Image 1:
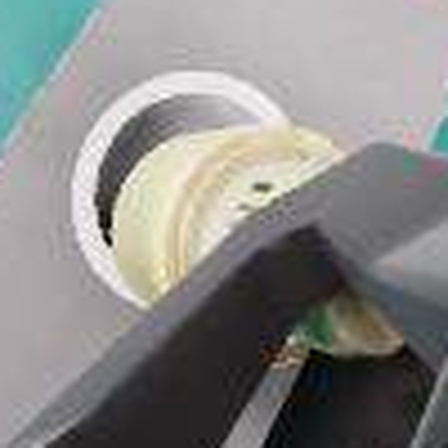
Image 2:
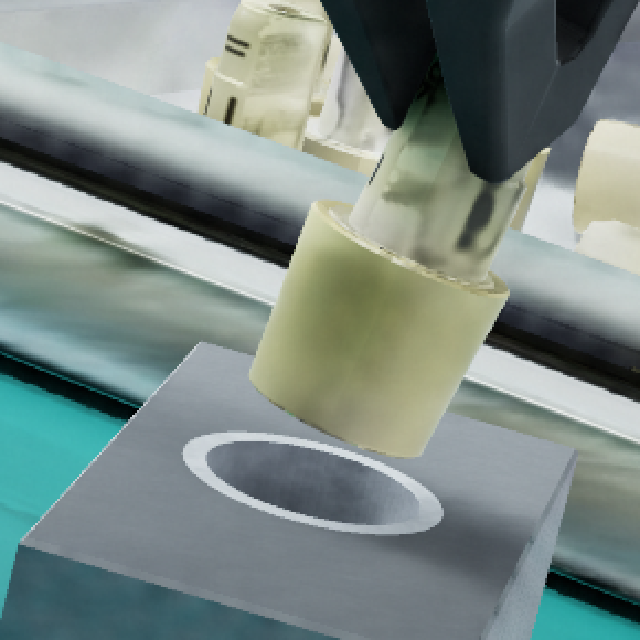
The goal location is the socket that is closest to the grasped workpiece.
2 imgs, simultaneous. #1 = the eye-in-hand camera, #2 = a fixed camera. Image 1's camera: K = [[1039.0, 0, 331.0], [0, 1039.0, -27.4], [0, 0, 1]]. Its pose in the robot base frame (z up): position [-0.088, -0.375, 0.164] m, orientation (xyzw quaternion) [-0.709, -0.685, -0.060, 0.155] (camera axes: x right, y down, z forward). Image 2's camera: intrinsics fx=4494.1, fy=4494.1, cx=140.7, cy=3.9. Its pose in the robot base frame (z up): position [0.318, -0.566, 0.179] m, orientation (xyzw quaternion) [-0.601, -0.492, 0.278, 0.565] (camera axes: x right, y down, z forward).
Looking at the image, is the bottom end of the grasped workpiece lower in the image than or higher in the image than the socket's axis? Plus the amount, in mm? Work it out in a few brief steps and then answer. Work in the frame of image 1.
Leading end at [197, 224], socket at [193, 190]
Gap along the axis ≈ 8.5 mm
Pushed straight in, it lands at [185, 217]
Its miss has a component of 27.0 px toward the bottom of the picture
Scale that way ≈ 8.62 px/mm
Offset = 27.0 / 8.62 = 3.1 mm
=> Lower, 3.1 mm
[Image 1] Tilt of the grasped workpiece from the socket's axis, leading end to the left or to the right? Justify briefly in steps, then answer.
Leading end at [197, 224]
10 mm back along its center line: [233, 233]
If it were straight, that would be at [214, 233]
The difference has a component of 19.1 px to the right
At about 9.69 px/mm, that's 19.1 / 9.69 = 2.0 mm
Its rear end leans asin(2.0 / 10) = 12° that way, so its leading end points to the left
=> Left
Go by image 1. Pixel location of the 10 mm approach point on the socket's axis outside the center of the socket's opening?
[209, 196]
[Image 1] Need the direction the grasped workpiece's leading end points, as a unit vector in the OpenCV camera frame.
[-0.48, 0.12, 0.87]
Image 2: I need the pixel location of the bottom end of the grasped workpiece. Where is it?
[333, 415]
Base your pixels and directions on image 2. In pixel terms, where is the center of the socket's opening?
[313, 482]
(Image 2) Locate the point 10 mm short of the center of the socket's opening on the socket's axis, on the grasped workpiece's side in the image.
[335, 392]
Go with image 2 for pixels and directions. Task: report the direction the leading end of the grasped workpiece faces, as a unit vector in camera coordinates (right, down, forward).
[-0.40, 0.90, 0.14]
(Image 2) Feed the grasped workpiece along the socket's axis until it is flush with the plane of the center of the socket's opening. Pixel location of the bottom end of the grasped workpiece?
[315, 492]
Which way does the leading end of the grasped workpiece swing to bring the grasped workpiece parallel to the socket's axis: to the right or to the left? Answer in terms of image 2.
Right
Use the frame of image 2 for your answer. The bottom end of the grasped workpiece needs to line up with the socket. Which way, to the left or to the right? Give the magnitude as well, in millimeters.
Left, 0.5 mm
